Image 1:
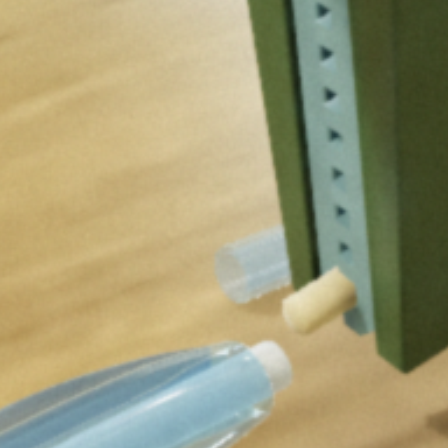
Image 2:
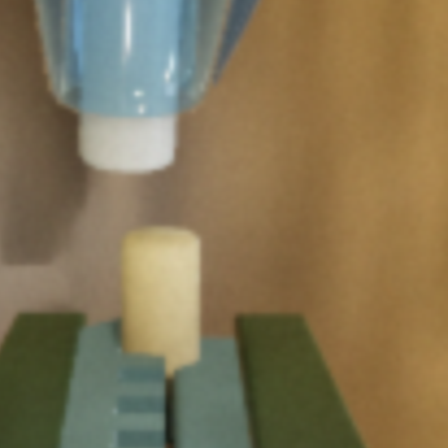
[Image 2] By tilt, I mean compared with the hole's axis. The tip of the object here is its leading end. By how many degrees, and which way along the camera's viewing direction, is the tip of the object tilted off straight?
6° away from the camera

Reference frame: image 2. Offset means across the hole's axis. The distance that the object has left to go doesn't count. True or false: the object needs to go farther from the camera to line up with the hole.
True

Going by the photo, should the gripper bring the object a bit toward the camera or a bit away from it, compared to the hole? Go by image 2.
A bit away from the camera, 2.2 mm.

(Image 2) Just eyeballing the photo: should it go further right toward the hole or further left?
It should go further left.
